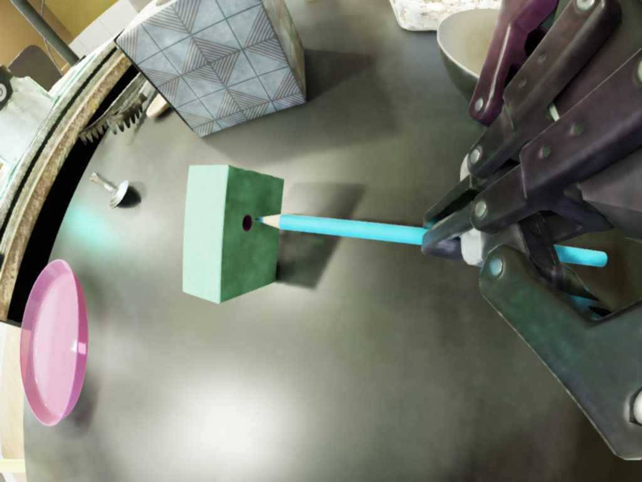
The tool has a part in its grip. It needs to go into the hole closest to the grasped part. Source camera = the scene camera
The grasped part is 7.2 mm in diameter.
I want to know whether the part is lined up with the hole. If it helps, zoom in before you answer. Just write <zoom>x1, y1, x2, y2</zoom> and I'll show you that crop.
<zoom>220, 150, 320, 250</zoom>
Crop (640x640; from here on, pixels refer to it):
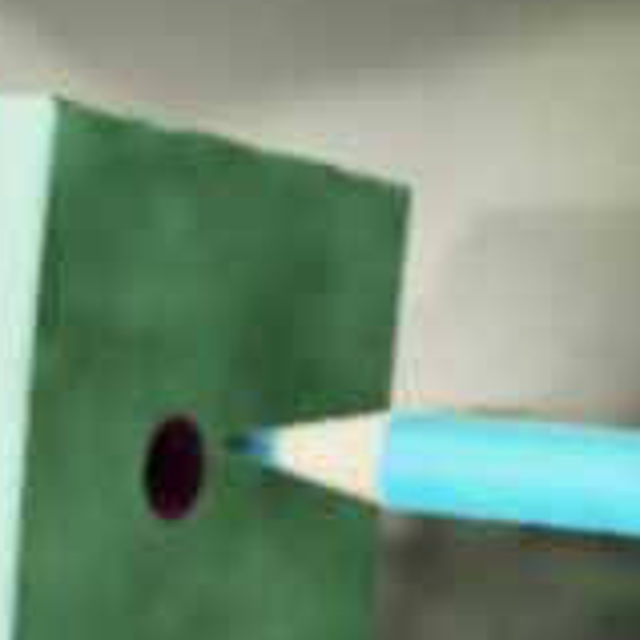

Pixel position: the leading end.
(226, 442)

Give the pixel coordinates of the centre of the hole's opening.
(174, 468)

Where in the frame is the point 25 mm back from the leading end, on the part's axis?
(531, 472)

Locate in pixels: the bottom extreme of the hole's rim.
(168, 519)

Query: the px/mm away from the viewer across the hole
7.3

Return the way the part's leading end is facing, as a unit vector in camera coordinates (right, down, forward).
[-0.96, -0.11, 0.27]

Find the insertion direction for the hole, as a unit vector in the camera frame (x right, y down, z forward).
[-0.93, -0.13, 0.34]

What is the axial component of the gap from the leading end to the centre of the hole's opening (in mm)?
4.1 mm

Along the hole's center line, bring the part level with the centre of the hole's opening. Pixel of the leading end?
(182, 437)

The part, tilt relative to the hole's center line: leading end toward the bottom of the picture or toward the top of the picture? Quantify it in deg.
down, 1.2°

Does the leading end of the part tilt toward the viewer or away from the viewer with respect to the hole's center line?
toward
